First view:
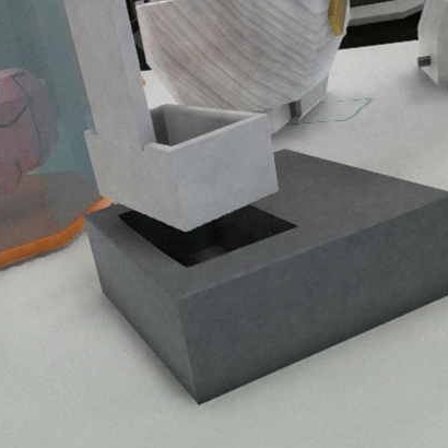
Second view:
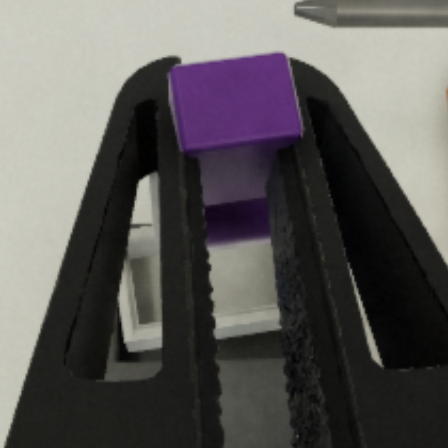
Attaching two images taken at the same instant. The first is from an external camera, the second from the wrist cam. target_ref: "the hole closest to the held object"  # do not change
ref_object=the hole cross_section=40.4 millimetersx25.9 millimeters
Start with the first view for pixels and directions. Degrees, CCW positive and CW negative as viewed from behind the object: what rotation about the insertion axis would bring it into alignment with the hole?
-7.4°

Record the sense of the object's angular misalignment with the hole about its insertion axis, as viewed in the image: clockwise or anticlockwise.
anticlockwise

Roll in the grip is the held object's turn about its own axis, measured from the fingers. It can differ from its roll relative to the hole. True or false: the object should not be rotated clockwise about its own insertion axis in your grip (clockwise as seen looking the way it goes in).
False

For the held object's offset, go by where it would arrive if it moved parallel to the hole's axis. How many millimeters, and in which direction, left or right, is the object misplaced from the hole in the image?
2 mm, left

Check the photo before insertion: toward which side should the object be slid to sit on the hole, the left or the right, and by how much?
The right, 2 mm

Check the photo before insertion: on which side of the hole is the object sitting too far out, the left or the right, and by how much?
The left, 2 mm
